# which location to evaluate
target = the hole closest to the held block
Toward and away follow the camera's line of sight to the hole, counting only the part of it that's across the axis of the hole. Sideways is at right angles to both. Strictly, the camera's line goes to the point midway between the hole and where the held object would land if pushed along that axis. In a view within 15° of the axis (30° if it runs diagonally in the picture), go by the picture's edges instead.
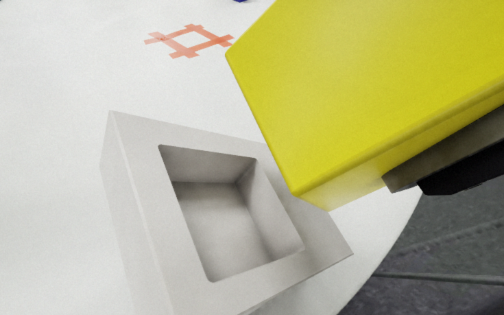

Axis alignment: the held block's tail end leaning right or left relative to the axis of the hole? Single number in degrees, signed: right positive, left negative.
12.7
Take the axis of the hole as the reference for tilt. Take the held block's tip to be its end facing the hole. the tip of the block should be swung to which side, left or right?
right
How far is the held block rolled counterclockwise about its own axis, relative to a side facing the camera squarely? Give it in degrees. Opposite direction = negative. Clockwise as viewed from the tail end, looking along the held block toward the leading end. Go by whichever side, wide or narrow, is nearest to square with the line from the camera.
-27.0
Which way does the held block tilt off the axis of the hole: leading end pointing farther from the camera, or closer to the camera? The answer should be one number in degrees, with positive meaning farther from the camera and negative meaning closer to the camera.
-13.9
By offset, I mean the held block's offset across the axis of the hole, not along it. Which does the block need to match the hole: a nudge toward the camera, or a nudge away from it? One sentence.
It needs a nudge toward the camera.
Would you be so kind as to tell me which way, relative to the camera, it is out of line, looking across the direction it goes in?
Away from the camera
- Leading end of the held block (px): (284, 147)
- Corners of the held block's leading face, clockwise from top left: (221, 51), (280, 124), (326, 213), (291, 198)
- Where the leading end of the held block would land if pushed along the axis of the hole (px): (249, 183)
